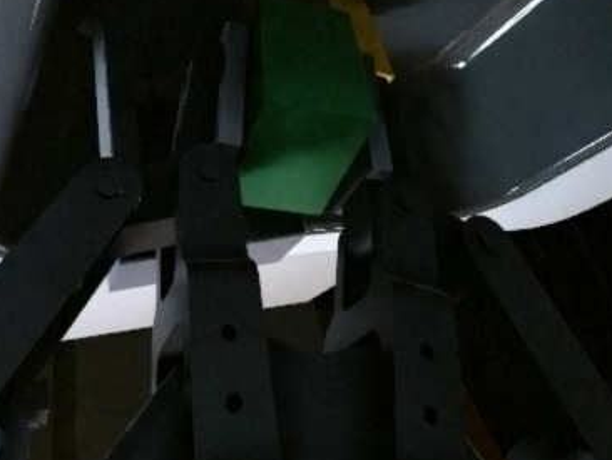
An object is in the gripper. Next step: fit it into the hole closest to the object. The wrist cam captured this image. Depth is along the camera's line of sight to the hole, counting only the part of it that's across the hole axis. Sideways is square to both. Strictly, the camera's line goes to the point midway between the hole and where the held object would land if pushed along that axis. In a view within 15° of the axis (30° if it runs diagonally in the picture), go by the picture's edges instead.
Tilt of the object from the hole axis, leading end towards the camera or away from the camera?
Towards
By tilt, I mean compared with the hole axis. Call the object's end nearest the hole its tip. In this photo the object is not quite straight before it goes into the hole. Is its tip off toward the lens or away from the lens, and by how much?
Toward the lens, 11°
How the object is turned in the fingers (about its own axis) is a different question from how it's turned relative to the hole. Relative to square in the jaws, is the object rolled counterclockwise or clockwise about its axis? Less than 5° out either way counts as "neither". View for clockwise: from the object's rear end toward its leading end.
neither
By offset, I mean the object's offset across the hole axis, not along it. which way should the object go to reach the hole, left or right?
left
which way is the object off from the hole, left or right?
right
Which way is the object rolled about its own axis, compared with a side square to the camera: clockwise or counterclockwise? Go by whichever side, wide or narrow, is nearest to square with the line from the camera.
Counterclockwise
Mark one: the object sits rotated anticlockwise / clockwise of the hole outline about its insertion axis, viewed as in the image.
clockwise
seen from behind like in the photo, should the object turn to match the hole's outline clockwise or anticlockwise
anticlockwise
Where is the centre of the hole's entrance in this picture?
(192,140)
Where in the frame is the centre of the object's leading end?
(267,147)
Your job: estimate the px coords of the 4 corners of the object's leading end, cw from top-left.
(221,87), (304,102), (320,216), (219,203)
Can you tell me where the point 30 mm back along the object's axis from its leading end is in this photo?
(303,70)
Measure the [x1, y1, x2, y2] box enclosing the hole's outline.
[133, 75, 256, 221]
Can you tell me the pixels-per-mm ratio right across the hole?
3.6
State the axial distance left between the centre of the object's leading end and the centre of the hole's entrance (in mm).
8 mm
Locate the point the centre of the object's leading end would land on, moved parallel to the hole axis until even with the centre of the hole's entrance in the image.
(258,160)
